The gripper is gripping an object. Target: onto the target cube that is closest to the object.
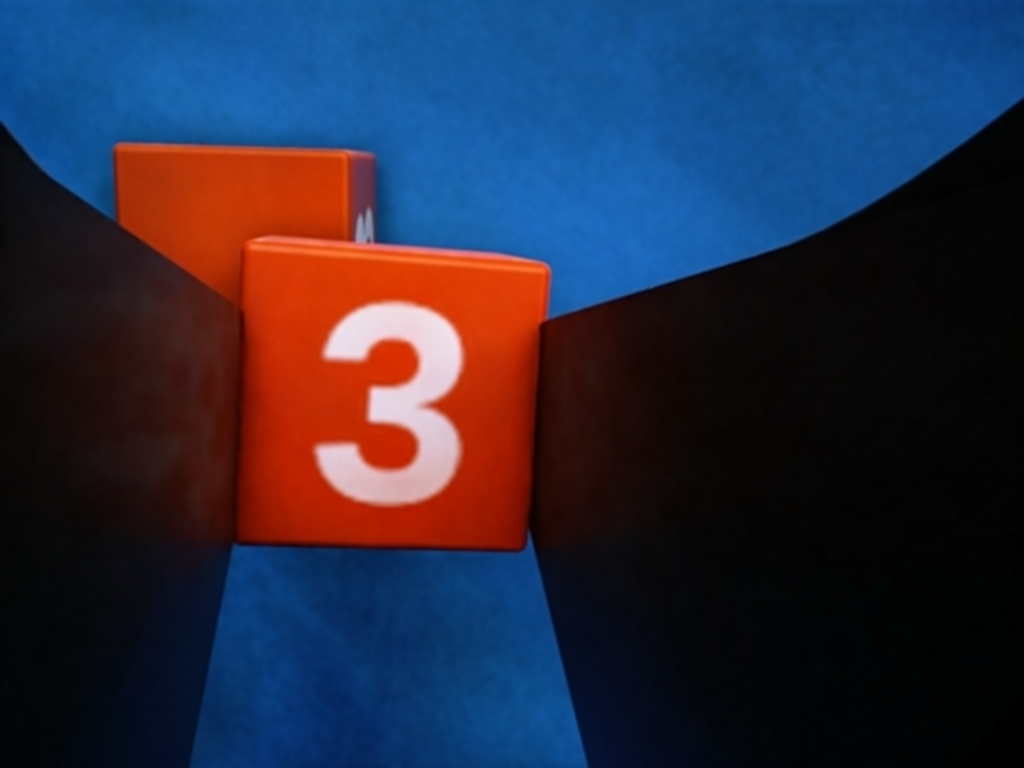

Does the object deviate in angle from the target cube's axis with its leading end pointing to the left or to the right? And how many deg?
8.9° left
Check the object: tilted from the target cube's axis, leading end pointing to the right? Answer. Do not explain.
No
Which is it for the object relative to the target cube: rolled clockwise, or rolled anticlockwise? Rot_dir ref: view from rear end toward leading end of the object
Clockwise
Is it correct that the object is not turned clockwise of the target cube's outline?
No
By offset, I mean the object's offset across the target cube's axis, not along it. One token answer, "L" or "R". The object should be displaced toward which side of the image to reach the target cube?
L
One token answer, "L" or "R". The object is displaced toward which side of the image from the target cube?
R
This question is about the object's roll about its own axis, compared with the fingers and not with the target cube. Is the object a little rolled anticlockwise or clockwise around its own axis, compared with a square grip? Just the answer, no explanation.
Clockwise
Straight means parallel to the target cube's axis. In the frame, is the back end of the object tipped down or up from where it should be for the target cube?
up
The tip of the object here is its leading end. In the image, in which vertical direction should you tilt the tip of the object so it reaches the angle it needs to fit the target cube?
Up
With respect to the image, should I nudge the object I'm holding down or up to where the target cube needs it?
up
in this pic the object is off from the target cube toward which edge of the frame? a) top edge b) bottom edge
b
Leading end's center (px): (379, 363)
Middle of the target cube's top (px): (233, 266)
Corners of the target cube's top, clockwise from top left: (108, 141), (350, 149), (351, 383), (121, 377)
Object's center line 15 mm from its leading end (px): (384, 381)
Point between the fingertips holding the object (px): (374, 360)
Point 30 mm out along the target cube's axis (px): (155, 296)
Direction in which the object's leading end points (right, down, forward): [-0.17, -0.16, 0.97]
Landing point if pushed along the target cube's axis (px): (383, 356)
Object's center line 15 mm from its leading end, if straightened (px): (363, 389)
